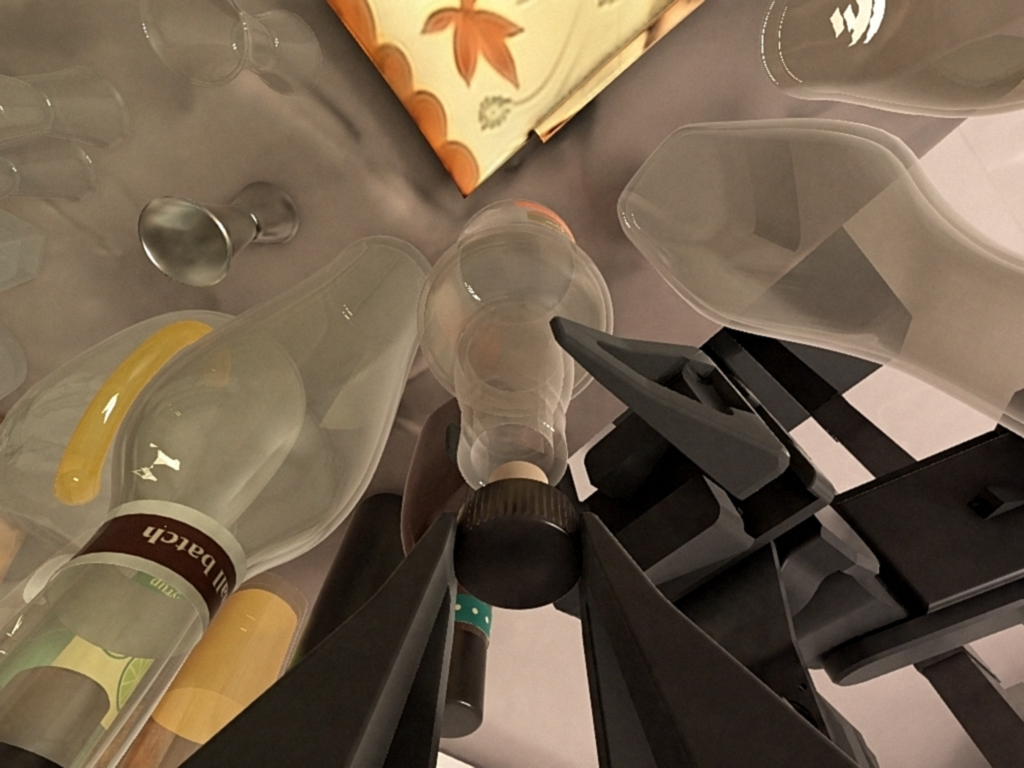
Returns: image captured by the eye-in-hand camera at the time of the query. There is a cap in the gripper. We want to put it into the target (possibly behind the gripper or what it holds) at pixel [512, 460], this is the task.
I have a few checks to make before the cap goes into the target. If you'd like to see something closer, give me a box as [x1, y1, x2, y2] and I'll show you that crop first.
[390, 390, 600, 600]
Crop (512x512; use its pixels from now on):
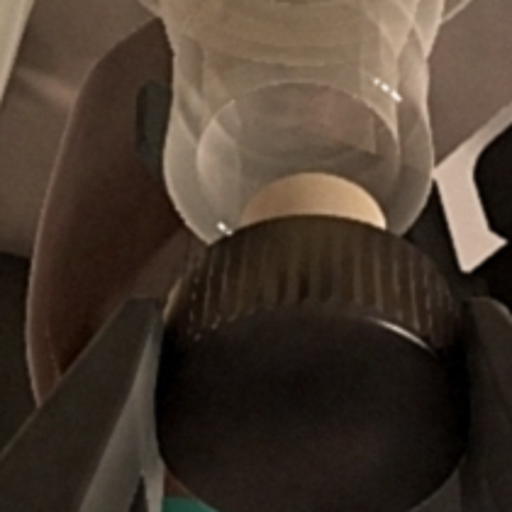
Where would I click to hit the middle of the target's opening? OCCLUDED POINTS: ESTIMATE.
(298, 172)
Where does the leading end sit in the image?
(312, 226)
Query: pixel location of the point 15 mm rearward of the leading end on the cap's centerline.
(312, 328)
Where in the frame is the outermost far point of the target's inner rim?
(298, 253)
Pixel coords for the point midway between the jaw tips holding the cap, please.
(311, 348)
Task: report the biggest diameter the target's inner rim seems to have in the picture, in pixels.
207
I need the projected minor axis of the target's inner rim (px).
166
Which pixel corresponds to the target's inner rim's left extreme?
(194, 171)
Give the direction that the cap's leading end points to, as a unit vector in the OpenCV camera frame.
[0.01, -0.46, 0.89]
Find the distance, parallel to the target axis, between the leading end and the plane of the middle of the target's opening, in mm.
6.9 mm
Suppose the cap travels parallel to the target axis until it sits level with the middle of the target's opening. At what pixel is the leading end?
(312, 185)
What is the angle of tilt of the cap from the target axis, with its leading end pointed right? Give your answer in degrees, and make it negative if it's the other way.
0
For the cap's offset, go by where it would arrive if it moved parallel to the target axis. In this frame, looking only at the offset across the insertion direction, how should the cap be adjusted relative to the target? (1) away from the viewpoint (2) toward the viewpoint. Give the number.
2
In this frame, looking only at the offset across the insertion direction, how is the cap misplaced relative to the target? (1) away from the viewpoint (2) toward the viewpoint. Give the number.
1
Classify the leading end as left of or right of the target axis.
Right
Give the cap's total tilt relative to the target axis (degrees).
1
